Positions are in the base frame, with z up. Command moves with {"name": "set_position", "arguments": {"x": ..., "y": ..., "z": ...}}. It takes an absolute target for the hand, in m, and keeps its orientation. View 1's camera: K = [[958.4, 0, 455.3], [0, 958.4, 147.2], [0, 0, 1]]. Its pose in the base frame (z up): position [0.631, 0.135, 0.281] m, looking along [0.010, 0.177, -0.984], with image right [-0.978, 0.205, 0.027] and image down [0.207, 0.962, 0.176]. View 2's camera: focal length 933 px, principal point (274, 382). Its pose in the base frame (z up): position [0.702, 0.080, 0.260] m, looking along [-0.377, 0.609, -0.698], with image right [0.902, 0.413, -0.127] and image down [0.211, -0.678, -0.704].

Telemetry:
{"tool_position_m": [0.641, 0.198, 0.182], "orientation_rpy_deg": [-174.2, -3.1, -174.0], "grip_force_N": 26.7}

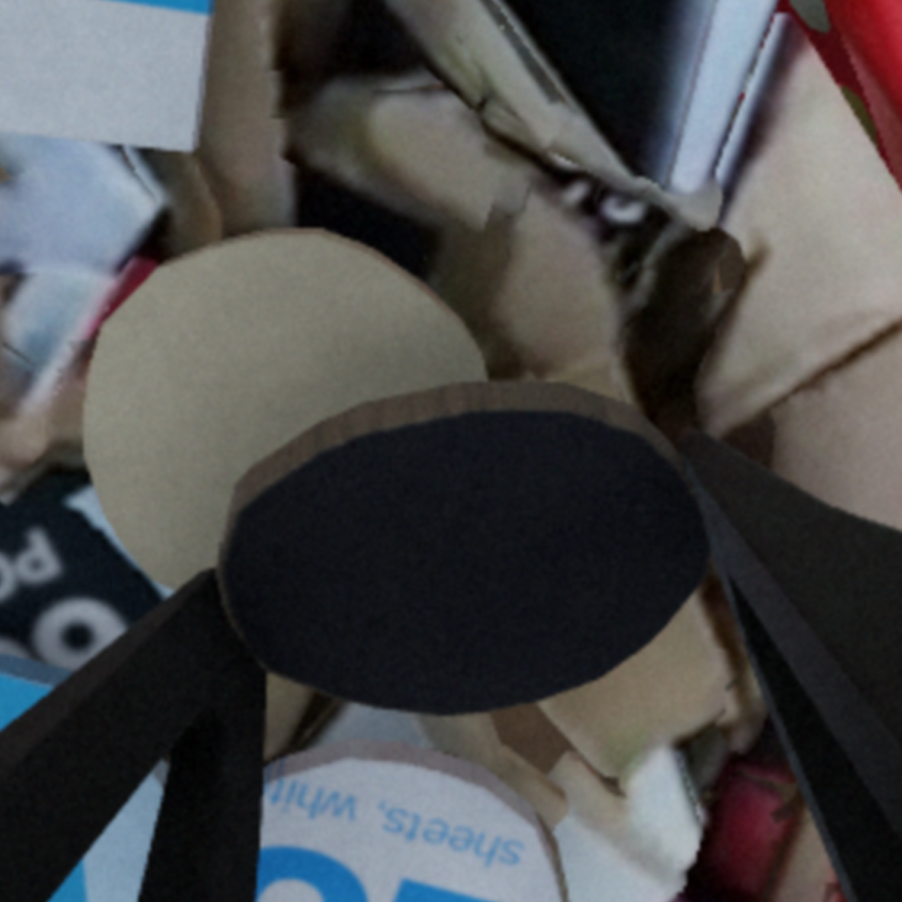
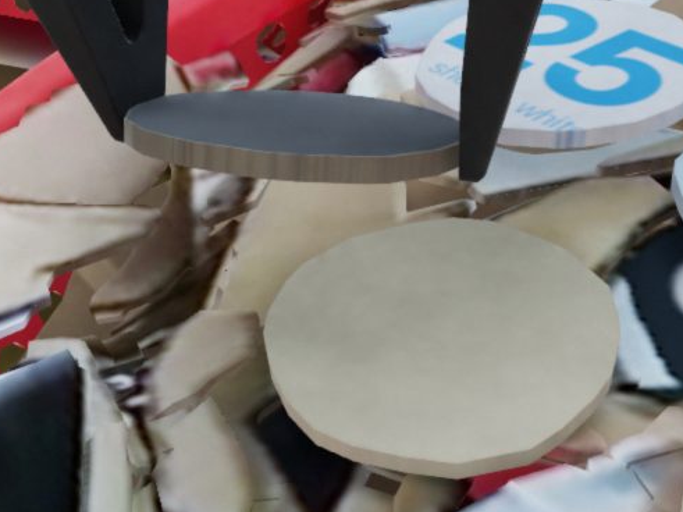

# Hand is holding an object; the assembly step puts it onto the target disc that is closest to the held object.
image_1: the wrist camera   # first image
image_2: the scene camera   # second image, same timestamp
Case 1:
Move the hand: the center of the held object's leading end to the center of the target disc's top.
{"name": "set_position", "arguments": {"x": 0.665, "y": 0.194, "z": 0.152}}

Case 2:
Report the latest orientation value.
[-174.2, -3.1, -174.0]
